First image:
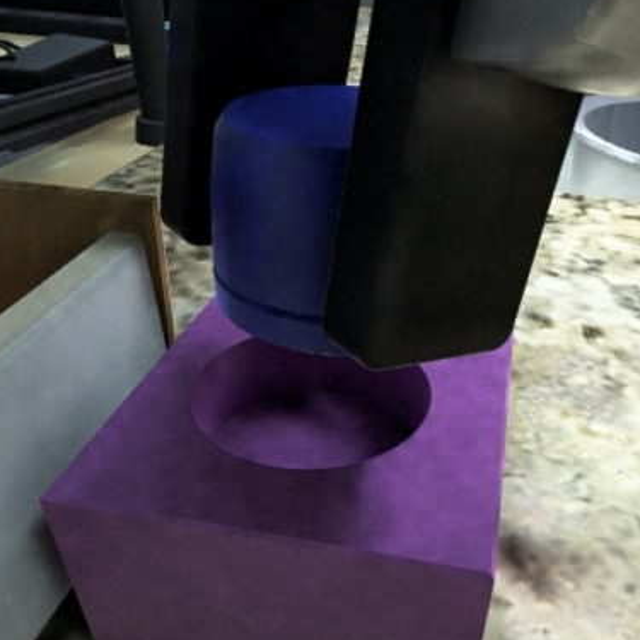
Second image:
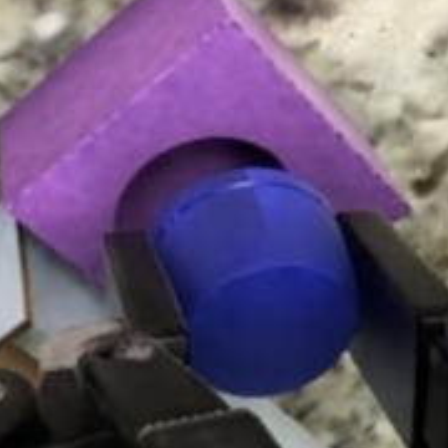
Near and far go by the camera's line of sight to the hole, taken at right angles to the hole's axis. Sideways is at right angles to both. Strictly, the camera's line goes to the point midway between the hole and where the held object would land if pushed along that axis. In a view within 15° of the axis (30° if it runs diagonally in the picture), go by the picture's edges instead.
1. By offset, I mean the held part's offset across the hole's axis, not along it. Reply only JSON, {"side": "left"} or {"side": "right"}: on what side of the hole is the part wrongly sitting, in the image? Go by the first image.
{"side": "right"}
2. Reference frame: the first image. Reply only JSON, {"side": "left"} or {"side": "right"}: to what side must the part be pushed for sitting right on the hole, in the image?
{"side": "left"}
